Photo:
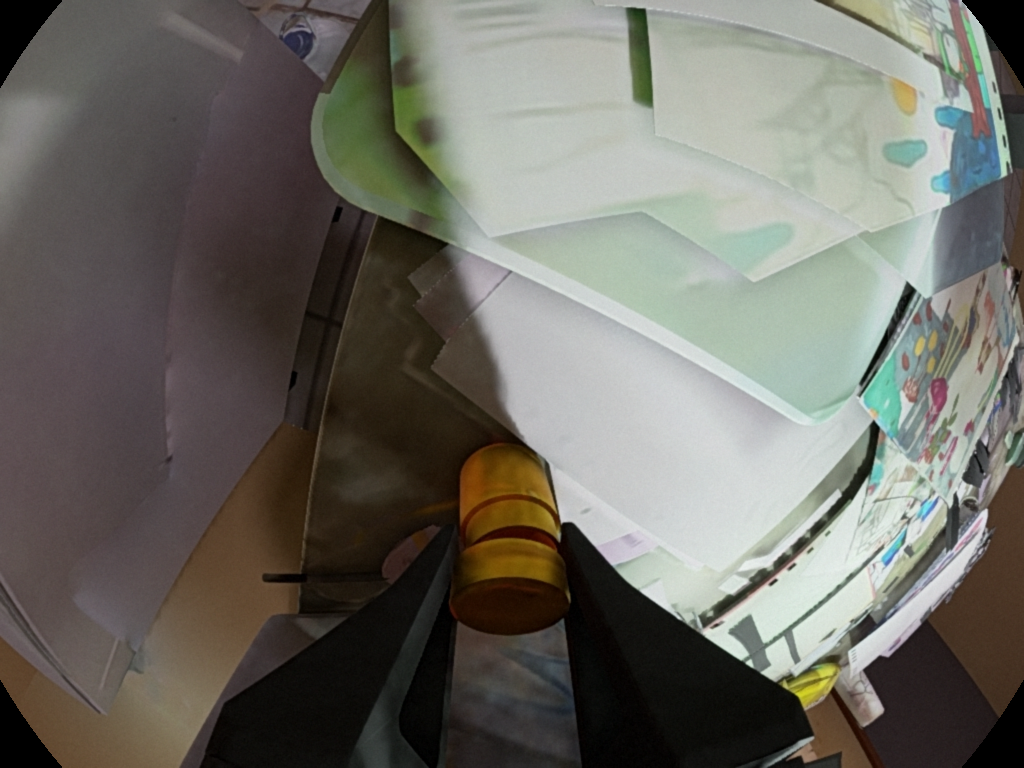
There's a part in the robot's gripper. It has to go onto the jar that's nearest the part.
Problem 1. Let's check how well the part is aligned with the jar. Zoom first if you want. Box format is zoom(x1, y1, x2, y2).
zoom(390, 480, 600, 690)
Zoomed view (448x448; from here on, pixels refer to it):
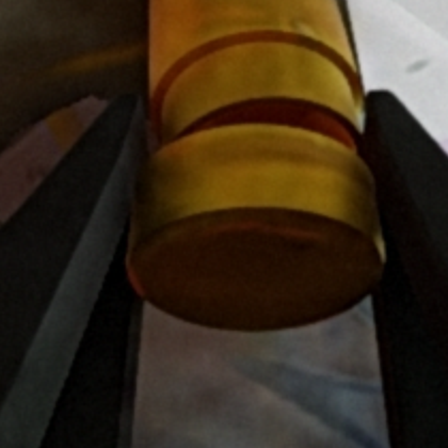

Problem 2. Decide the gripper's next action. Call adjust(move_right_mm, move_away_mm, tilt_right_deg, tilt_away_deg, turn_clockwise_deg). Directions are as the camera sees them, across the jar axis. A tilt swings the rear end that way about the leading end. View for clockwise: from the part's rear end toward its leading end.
adjust(1.8, -1.8, 5, -4, 0)

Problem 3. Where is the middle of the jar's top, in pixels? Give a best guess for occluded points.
(265, 169)

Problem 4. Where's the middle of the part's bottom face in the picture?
(254, 200)

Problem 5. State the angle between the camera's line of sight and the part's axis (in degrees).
54

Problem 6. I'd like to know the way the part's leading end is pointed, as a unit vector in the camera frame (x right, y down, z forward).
[-0.01, -0.46, 0.89]

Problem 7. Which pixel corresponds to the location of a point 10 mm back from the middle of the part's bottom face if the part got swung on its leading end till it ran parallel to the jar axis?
(263, 267)

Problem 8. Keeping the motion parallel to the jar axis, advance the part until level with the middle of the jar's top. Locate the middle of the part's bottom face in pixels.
(252, 180)
